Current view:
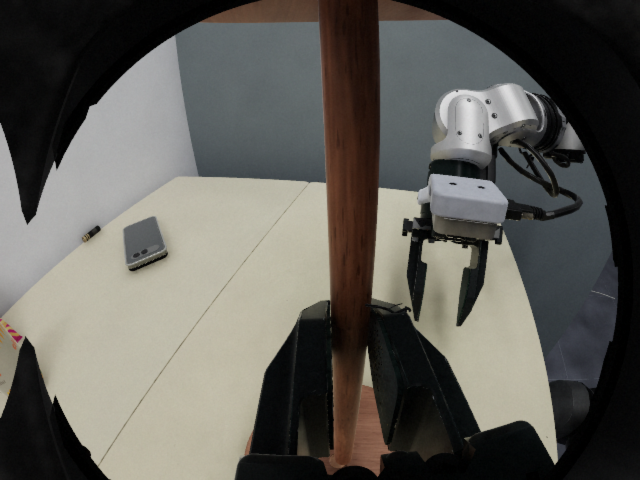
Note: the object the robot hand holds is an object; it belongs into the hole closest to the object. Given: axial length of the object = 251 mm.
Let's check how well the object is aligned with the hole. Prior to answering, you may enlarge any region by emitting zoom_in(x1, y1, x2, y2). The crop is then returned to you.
zoom_in(290, 380, 390, 480)
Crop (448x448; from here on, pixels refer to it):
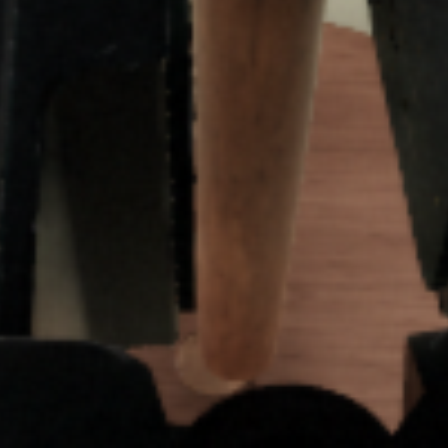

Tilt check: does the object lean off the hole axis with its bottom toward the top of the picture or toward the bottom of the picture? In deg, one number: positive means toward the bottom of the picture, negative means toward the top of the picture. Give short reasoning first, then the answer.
Bottom at [238, 348]
50 mm back along its center line: [245, 245]
If it were straight, that would be at [245, 262]
The difference has a component of 16.5 px toward the top of the picture
At about 7.08 px/mm, that's 16.5 / 7.08 = 2.3 mm
Its rear end leans asin(2.3 / 50) = 3° that way, so its bottom points toward the bottom of the picture
Answer: 3

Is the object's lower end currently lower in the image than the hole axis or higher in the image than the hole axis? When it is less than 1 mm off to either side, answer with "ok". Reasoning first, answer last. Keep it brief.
Bottom at [238, 348], hole at [215, 360]
Gap along the axis ≈ 16.4 mm
Pushed straight in, it lands at [236, 369]
Its miss has a component of 10.3 px toward the bottom of the picture
Scale that way ≈ 5.32 px/mm
Offset = 10.3 / 5.32 = 1.9 mm
Answer: lower
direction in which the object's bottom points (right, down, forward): [0.05, 0.85, 0.52]
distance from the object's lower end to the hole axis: 3.9 mm
